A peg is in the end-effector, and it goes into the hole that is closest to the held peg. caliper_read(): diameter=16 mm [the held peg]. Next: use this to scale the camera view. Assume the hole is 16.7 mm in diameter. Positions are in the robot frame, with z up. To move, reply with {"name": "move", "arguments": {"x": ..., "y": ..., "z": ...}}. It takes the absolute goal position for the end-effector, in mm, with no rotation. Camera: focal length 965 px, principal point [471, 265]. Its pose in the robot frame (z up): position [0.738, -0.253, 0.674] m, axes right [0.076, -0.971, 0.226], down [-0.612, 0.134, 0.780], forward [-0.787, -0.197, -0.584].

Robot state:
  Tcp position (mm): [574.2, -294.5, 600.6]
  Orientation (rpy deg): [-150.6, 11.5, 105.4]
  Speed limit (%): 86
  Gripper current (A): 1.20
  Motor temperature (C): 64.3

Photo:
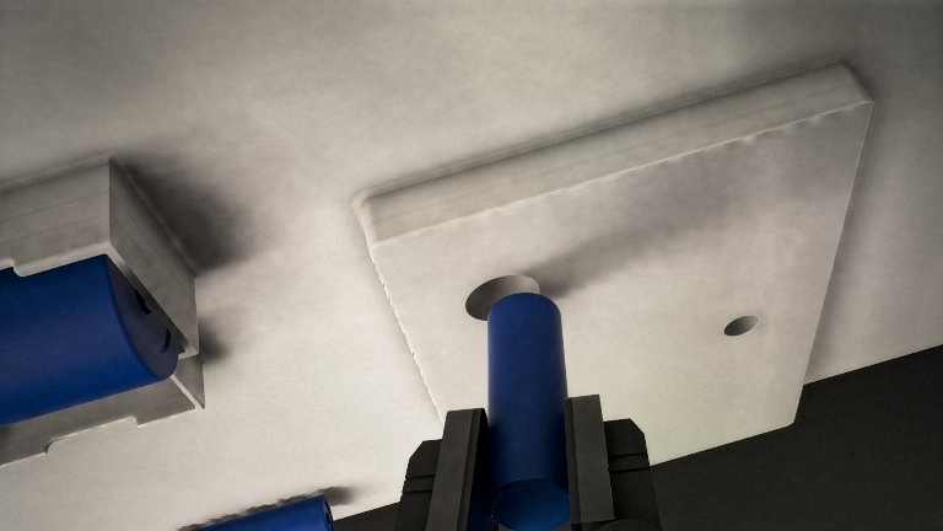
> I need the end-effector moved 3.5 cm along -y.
{"name": "move", "arguments": {"x": 574.2, "y": -329.5, "z": 600.6}}
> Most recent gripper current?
1.20 A
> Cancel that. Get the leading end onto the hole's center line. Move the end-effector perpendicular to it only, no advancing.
{"name": "move", "arguments": {"x": 572.0, "y": -291.8, "z": 600.6}}
